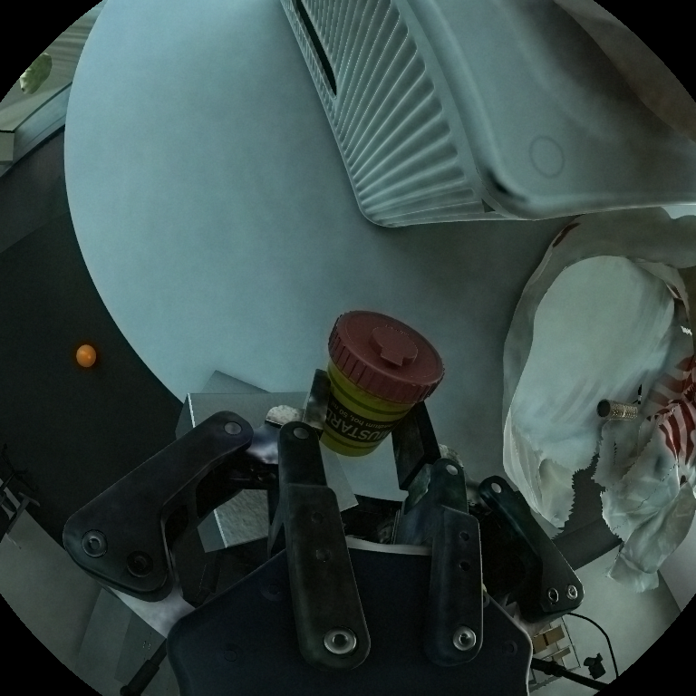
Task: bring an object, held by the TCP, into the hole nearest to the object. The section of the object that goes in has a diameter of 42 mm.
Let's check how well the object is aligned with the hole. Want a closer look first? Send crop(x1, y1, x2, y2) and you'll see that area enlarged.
crop(210, 250, 570, 610)
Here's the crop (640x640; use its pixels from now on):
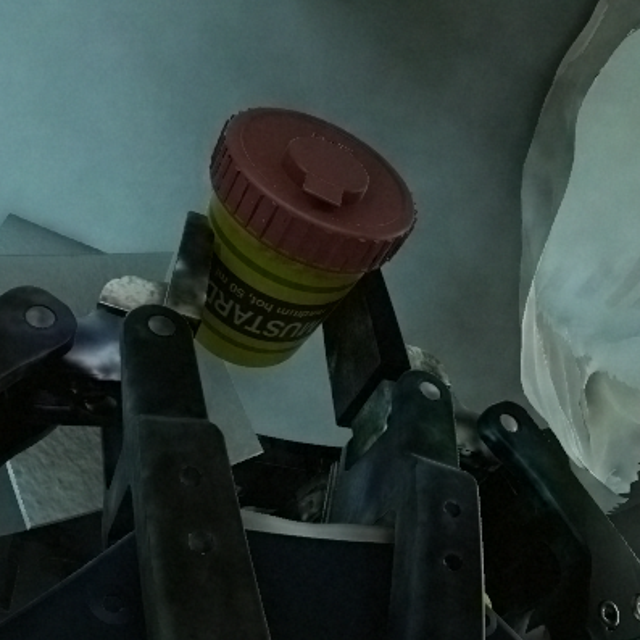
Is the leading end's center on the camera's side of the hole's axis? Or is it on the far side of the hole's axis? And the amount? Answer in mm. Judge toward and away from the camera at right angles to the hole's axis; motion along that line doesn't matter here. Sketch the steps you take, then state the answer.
Leading end at (241, 314), hole at (150, 380)
Gap along the axis ≈ 36.6 mm
Pushed straight in, it lands at (178, 362)
Its miss has a component of 33.1 px away from the camera
Scale that way ≈ 2.44 px/mm
Offset = 33.1 / 2.44 = 13.6 mm
Final answer: 13.6 mm to the far side
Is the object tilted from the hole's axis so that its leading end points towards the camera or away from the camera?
Away
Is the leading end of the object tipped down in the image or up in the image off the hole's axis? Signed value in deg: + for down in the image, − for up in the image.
15
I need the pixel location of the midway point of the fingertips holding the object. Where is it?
(271, 269)
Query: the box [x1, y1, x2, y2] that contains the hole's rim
[81, 315, 212, 450]
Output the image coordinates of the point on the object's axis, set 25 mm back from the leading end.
(275, 254)
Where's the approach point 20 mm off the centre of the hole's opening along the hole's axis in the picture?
(181, 357)
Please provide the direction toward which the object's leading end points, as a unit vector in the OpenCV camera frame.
[-0.35, 0.78, 0.52]
